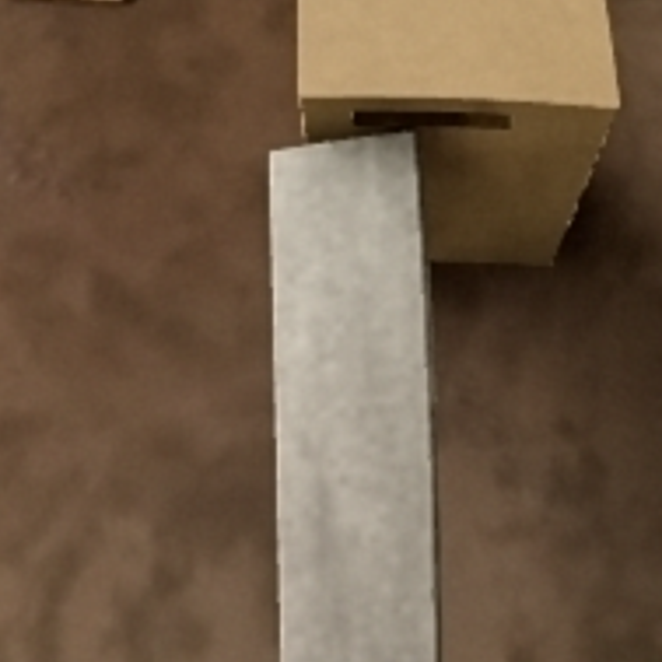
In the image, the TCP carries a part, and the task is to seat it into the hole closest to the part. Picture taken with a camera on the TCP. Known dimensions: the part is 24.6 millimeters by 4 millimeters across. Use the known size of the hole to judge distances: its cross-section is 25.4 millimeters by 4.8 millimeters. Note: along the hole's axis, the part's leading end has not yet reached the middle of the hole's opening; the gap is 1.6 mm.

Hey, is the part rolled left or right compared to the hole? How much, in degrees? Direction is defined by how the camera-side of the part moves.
14.8° left

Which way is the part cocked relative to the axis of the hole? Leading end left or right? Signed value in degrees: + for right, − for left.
-1.5

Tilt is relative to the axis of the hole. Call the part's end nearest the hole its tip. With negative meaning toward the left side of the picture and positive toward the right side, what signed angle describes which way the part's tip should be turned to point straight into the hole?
+1.5°

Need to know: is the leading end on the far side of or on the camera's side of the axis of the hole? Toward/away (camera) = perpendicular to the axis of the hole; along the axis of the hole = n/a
Far side

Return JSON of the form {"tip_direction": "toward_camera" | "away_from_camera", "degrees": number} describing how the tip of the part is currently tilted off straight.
{"tip_direction": "toward_camera", "degrees": 3.3}

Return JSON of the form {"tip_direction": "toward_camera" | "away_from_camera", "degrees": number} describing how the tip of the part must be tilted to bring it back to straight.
{"tip_direction": "away_from_camera", "degrees": 3.3}

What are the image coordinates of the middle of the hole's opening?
(433, 119)

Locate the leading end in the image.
(344, 143)

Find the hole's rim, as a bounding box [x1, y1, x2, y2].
[351, 110, 516, 129]

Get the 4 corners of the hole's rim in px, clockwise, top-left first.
(351, 110), (516, 114), (512, 129), (352, 125)

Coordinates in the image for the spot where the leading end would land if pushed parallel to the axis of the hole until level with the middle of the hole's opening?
(344, 135)

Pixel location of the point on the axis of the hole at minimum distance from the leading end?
(434, 127)

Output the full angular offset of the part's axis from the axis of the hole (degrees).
3.6
